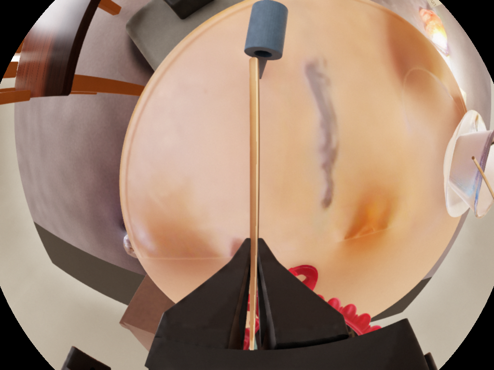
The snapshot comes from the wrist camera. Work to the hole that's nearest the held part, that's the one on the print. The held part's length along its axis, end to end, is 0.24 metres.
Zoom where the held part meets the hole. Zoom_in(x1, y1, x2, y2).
zoom_in(210, 10, 310, 110)
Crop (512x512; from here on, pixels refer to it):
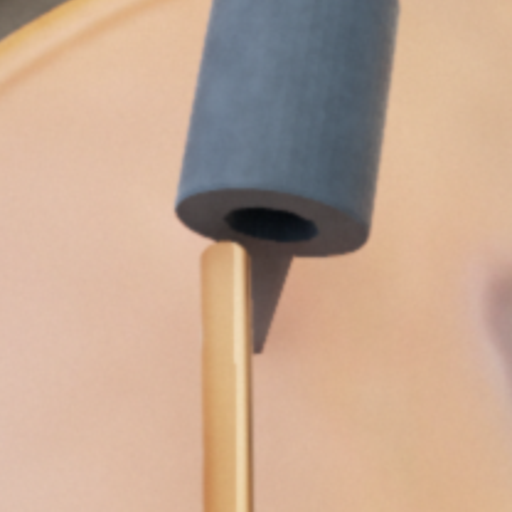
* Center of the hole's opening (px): (271, 225)
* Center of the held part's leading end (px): (224, 250)
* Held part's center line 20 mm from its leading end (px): (226, 404)
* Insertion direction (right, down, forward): [0.14, -0.93, -0.35]
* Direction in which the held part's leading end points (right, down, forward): [0.00, -0.99, -0.17]
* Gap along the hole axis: 2 mm
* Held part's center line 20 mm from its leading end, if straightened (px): (199, 411)
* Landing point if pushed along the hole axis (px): (226, 236)
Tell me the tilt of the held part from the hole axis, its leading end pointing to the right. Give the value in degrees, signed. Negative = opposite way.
-8
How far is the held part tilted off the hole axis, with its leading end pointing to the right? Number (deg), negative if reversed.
-8
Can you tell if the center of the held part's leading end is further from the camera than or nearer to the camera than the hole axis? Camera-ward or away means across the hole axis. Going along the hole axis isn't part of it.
Further
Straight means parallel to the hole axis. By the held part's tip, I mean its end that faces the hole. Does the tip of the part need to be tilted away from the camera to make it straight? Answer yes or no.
no
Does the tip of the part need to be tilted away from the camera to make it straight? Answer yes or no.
no
